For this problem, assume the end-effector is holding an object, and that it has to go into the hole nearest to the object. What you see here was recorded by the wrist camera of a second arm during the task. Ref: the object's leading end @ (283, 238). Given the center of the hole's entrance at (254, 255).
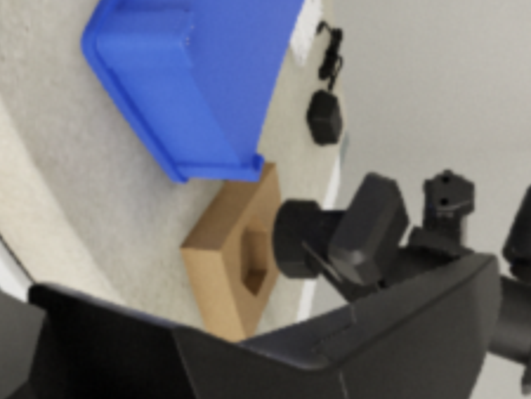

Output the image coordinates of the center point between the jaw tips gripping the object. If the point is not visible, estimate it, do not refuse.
(296, 234)
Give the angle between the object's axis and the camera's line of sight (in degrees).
69°
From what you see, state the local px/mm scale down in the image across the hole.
1.3
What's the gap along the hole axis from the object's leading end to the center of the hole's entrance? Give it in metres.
0.0224 m
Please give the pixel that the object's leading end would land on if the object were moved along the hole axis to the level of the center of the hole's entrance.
(258, 236)
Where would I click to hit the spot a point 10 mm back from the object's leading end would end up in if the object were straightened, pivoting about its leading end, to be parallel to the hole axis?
(295, 239)
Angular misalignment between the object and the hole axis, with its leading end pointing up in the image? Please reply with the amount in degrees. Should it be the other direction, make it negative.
-2
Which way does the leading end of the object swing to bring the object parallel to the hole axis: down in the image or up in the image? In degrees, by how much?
Up, 2°
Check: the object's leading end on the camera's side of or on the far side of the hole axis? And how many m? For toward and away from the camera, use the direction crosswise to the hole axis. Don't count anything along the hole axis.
Unclear from this view: somewhere between 0.0040 m to the camera's side and 0.0170 m to the far side. I'd look again from closer, or from another side.
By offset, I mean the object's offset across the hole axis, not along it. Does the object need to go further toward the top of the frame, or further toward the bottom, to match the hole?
Further toward the bottom
